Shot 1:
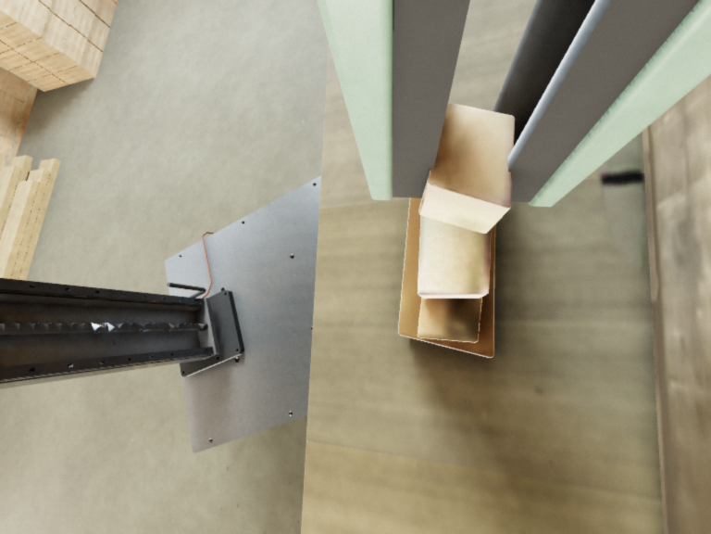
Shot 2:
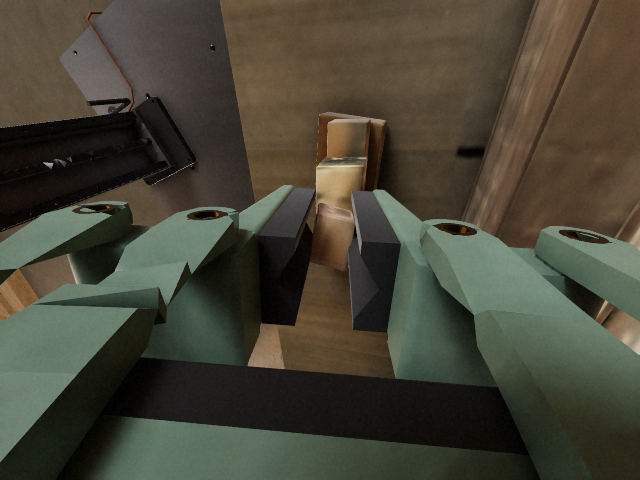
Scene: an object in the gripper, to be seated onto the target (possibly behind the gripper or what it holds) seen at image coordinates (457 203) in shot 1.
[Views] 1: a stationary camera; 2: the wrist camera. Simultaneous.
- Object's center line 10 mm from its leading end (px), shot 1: [470, 158]

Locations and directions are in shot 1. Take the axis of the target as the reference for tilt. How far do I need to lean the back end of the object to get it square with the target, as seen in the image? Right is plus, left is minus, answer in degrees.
-10°

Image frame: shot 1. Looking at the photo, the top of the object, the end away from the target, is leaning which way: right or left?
right
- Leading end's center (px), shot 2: [332, 230]
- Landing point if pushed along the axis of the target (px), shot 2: [337, 221]
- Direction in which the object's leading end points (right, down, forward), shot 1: [0.12, 0.30, 0.95]

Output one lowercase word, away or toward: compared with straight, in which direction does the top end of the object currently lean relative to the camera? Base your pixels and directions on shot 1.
away
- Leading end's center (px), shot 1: [458, 187]
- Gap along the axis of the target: 8.7 mm
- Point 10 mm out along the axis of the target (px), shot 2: [332, 232]
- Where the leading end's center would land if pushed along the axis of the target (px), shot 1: [457, 203]
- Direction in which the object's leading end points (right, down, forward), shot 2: [0.07, -0.40, 0.92]
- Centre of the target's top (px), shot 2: [337, 221]
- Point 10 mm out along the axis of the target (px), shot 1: [459, 185]
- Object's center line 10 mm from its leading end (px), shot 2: [331, 241]
